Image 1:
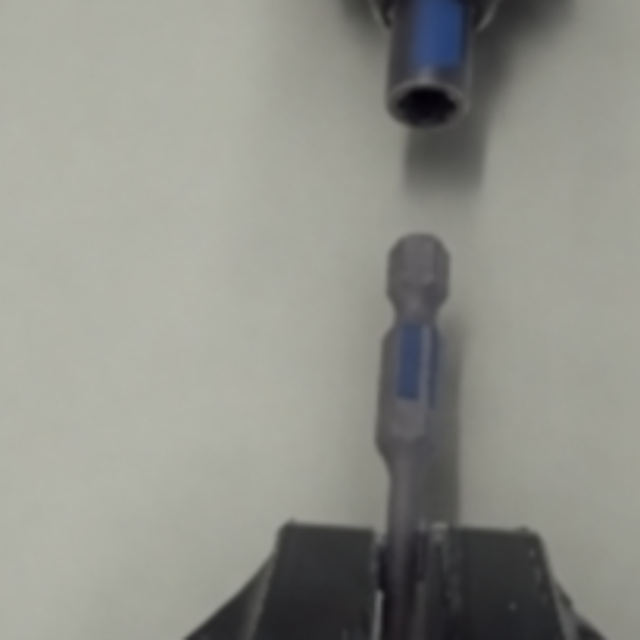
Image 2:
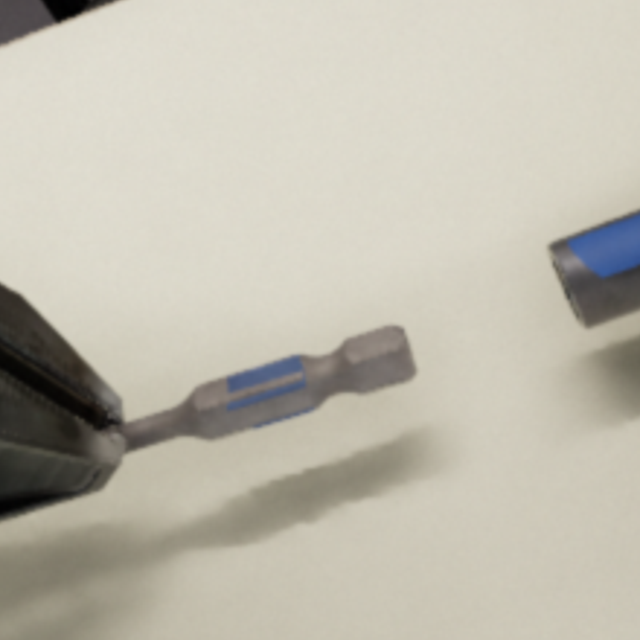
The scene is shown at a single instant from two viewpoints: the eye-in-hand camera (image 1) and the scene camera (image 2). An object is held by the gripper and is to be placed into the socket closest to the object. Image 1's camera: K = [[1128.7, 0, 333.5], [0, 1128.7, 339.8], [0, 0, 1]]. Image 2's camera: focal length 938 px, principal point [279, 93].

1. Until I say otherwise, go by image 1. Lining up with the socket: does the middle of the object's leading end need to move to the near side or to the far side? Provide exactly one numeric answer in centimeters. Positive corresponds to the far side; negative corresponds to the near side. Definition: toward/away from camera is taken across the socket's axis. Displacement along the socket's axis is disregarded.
-0.06

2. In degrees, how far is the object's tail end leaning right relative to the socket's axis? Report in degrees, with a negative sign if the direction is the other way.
0.2

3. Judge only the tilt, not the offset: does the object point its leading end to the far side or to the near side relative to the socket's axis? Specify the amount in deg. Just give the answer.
Far side, 4.6 degrees

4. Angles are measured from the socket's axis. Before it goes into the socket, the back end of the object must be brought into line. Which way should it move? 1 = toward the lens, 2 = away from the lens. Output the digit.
2

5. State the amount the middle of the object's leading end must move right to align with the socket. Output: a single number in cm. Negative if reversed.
-0.03

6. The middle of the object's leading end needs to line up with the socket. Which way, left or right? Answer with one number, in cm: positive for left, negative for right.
0.03
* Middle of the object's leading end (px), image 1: [419, 245]
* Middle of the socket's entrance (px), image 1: [426, 107]
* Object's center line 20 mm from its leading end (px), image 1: [410, 400]
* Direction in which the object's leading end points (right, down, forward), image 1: [0.09, -0.87, 0.48]
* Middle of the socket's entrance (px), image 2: [565, 287]
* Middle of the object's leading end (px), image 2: [410, 349]
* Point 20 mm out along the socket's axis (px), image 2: [400, 347]
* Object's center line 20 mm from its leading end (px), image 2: [249, 399]
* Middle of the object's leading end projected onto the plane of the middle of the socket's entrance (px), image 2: [567, 292]
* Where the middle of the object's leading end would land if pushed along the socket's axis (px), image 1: [428, 110]

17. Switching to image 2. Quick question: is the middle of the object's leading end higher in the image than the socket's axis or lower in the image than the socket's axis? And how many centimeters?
Lower, 0.06 cm
